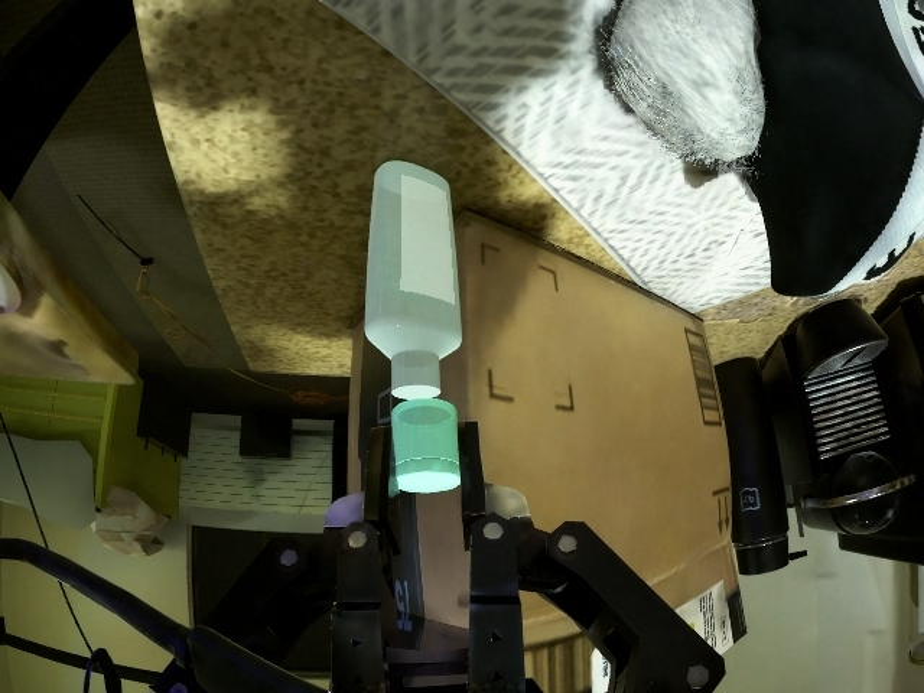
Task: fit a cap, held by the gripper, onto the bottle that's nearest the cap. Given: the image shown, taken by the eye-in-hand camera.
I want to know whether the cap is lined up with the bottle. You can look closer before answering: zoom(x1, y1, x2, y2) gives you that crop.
zoom(330, 370, 490, 530)
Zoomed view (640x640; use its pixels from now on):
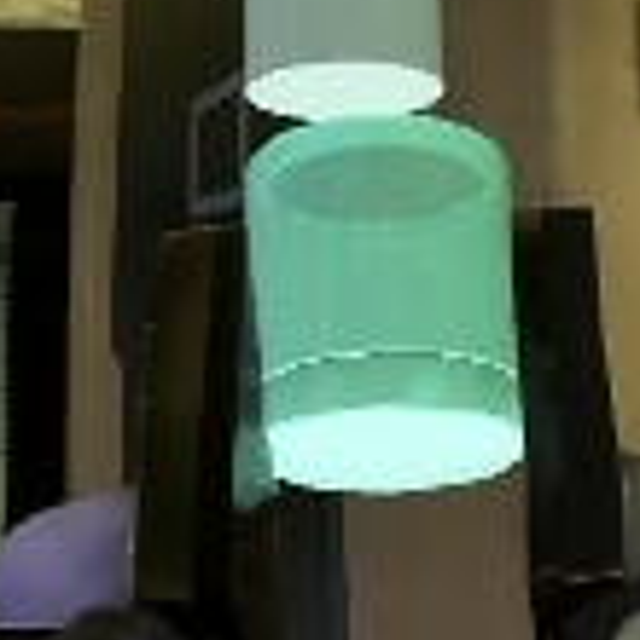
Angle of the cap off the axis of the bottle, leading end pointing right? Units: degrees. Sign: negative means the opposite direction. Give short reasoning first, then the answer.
Leading end at (377, 172)
20 mm back along its center line: (386, 391)
If it were straight, that would be at (386, 402)
The difference has a component of 0.0 px left
At about 12.24 px/mm, that's 0.0 / 12.24 = 0.0 mm
Its tail end leans asin(0.0 / 20) = 0° that way
Answer: 0
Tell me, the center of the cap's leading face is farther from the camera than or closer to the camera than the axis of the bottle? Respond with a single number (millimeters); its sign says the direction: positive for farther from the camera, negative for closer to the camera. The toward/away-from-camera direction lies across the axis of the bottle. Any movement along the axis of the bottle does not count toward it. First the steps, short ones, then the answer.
Leading end at (377, 172), bottle at (345, 92)
Gap along the axis ≈ 8.4 mm
Pushed straight on, it lands at (373, 80)
Its miss has a component of 11.8 px closer to the camera
Scale that way ≈ 3.36 px/mm
Offset = 11.8 / 3.36 = 3.5 mm
Answer: -3.5
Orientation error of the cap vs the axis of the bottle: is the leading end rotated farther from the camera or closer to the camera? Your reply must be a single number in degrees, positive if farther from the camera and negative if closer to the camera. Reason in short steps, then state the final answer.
If it were straight, the cap would be seen about 75° from end-on
It's seen about 64° from end-on
Its tail end leans 75 - 64 = 11° closer to the camera, so its leading end points farther from the camera
Answer: 11
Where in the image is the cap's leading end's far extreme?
(378, 226)
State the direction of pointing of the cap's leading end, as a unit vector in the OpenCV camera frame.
[-0.08, -0.82, 0.57]
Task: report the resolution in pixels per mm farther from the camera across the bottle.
3.3
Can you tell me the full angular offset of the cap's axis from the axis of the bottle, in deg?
12
